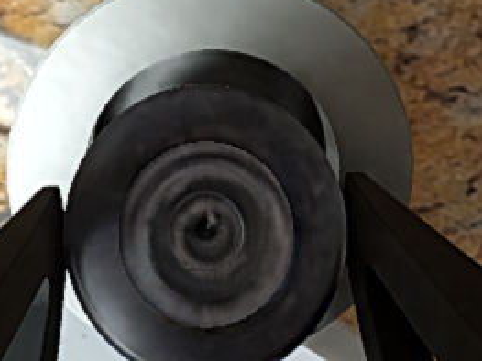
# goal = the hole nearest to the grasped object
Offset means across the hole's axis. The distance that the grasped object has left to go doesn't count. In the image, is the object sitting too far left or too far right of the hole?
Left
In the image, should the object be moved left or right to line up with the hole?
Right
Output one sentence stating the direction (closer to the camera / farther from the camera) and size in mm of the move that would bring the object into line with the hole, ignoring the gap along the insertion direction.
Move it 4 mm closer to the camera.
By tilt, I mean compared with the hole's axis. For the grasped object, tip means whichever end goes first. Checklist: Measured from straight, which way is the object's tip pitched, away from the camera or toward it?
The tip is pitched 22° away from the camera.
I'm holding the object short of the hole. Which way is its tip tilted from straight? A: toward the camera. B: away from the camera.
B
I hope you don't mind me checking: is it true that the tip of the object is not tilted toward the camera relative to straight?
Yes
